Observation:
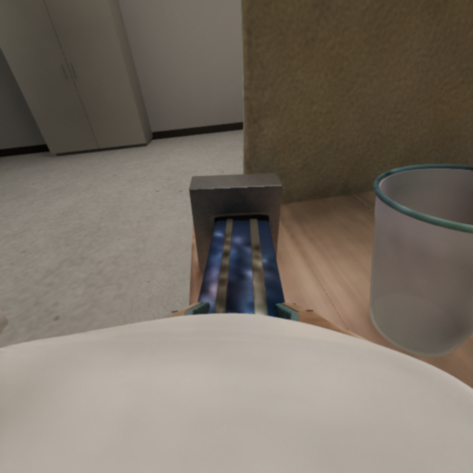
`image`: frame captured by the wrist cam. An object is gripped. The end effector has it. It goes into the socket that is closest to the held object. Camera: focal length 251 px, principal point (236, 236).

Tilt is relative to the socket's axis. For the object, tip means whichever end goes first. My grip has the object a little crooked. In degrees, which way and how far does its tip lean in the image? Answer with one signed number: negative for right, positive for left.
-5°
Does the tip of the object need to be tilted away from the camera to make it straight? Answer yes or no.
no
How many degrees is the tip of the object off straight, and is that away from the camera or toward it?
4°, away from the camera
